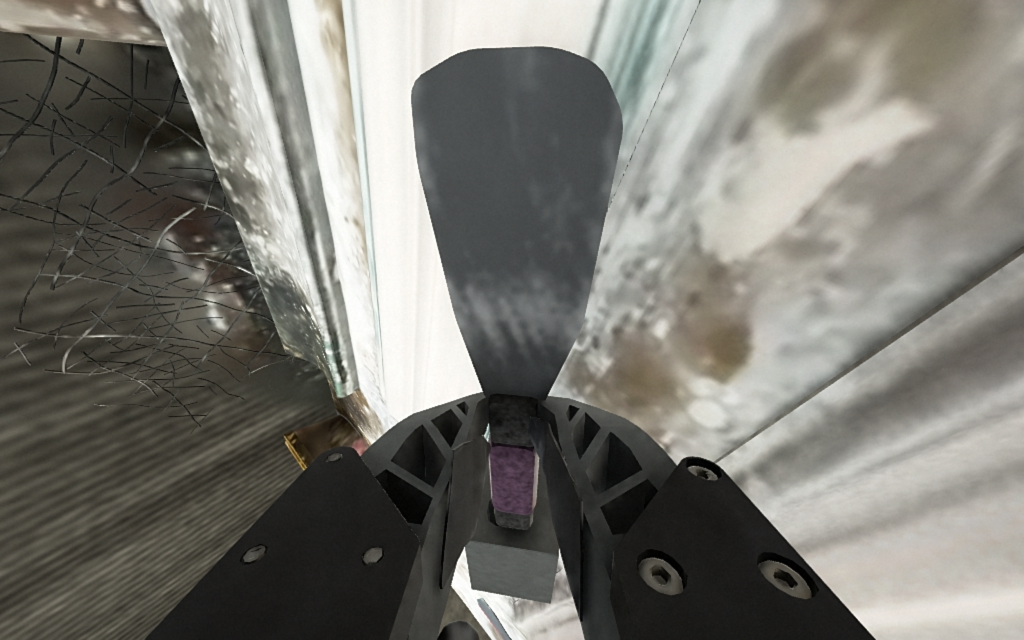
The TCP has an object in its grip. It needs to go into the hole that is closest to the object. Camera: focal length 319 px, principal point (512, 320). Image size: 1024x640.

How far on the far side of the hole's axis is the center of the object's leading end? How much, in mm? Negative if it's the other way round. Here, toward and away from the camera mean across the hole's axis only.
-4.4
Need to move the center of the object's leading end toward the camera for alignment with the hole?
no
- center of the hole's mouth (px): (509, 510)
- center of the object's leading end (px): (514, 518)
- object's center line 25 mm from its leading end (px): (514, 488)
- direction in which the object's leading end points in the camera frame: [0.00, 0.85, 0.53]
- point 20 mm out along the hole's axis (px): (509, 486)
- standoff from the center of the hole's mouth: 1.0 mm
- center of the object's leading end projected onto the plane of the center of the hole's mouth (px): (514, 519)
